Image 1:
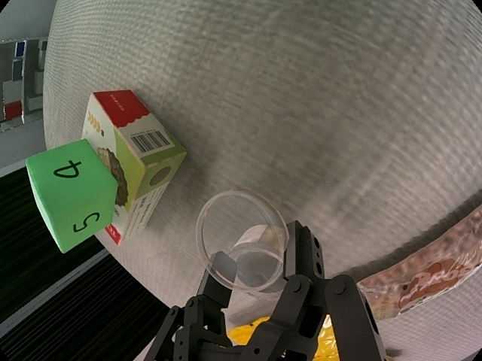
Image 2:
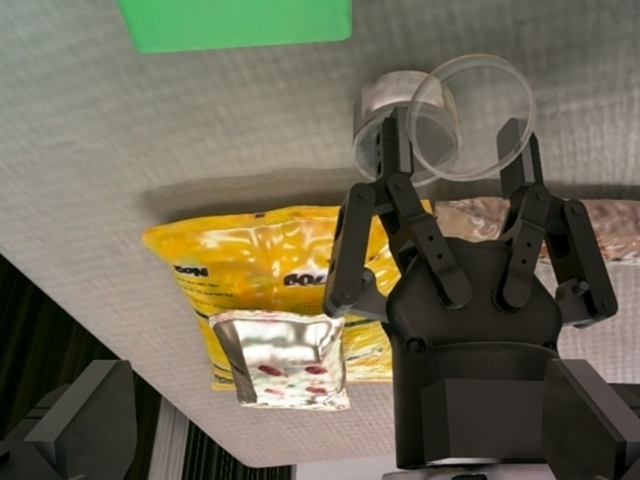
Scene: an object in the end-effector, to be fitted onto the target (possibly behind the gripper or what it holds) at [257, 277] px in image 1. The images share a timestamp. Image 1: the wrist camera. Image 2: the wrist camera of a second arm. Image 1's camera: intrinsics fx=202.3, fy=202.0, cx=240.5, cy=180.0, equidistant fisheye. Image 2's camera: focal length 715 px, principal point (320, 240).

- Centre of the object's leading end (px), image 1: (240, 241)
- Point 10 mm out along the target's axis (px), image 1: (252, 286)
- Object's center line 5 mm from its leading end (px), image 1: (235, 243)
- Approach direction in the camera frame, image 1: [0.42, -0.35, 0.84]
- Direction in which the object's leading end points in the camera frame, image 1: [0.54, 0.02, 0.84]
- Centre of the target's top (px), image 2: (406, 151)
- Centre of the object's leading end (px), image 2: (469, 117)
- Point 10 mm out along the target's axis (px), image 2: (407, 164)
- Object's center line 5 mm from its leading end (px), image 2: (472, 121)
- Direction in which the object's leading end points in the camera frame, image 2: [-0.13, -0.51, 0.85]
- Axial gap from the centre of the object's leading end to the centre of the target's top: 12 mm
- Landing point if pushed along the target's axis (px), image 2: (466, 101)
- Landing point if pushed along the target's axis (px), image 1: (248, 230)
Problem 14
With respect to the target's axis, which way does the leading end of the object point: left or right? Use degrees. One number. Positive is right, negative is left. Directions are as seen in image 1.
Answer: 16.0
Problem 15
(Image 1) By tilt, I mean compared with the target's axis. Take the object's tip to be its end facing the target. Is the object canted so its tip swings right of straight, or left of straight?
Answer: Right
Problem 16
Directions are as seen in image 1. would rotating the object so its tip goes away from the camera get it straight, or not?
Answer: no
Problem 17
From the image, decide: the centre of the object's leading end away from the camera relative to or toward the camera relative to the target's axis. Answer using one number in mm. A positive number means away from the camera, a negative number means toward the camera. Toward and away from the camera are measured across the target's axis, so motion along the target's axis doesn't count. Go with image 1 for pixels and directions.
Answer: -38
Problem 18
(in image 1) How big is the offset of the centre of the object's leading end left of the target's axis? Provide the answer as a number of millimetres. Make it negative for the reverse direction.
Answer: 22
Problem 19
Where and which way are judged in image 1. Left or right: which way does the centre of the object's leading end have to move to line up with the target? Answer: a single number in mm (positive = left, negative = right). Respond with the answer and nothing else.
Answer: -22
